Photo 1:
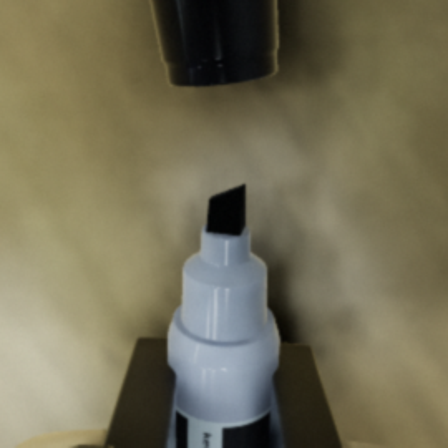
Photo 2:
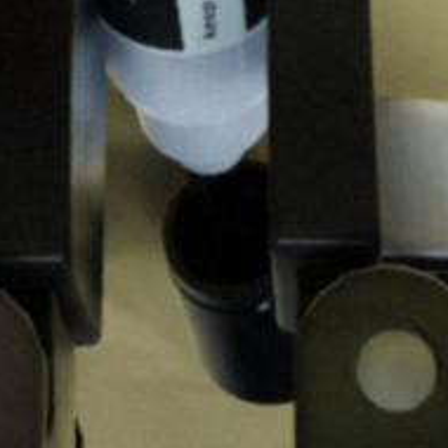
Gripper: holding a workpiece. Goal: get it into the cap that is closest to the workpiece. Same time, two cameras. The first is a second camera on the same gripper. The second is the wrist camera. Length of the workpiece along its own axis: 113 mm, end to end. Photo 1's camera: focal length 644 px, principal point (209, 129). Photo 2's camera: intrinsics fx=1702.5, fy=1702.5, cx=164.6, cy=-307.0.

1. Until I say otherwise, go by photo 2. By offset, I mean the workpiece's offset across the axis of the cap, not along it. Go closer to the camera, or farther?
Farther.

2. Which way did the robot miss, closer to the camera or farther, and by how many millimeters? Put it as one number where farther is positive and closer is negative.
-3.0 mm

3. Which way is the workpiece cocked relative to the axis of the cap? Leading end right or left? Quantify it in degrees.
left, 8 degrees

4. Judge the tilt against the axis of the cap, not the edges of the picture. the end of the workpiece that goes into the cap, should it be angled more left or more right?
right
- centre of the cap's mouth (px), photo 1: (222, 77)
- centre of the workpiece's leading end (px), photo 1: (233, 184)
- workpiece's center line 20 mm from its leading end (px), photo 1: (230, 313)
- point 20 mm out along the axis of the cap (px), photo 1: (238, 214)
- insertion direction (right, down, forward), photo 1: [-0.12, -0.97, -0.21]
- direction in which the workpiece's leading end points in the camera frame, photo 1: [0.02, -0.97, -0.25]
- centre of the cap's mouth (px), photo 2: (233, 224)
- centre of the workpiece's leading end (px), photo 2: (205, 183)
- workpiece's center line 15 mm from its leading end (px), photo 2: (193, 93)
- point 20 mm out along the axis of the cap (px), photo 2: (191, 124)
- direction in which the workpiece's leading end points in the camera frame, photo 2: [0.09, 0.73, 0.68]
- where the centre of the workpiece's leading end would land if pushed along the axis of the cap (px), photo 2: (235, 253)
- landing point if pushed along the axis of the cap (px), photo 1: (221, 80)
